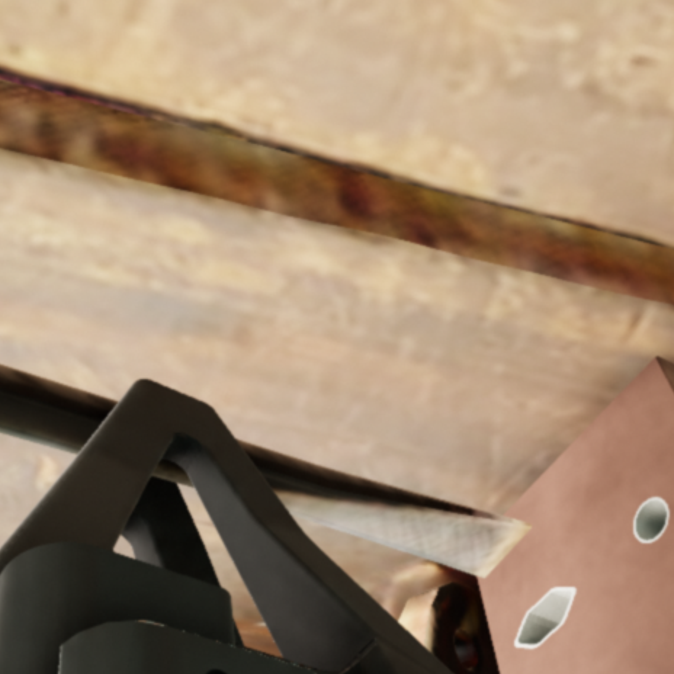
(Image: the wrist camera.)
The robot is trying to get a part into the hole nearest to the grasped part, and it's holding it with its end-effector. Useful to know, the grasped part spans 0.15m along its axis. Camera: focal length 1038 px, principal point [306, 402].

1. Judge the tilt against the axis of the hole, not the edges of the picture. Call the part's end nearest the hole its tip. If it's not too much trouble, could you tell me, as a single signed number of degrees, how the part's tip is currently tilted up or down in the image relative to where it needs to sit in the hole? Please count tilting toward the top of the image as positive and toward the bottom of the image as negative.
+3.0°
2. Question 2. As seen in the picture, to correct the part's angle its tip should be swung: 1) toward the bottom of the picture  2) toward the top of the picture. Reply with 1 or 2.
1
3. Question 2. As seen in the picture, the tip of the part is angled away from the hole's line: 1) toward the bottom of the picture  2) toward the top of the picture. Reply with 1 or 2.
2
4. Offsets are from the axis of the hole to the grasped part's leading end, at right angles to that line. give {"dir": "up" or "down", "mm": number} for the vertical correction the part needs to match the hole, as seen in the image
{"dir": "down", "mm": 11}
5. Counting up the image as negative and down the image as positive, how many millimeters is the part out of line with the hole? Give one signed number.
-11 mm
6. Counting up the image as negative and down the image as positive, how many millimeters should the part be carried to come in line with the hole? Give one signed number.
+11 mm
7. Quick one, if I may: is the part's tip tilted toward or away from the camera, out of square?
Away
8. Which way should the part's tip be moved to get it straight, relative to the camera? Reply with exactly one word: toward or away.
toward
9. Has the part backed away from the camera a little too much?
No
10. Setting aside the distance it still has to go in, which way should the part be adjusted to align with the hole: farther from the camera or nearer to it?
Farther
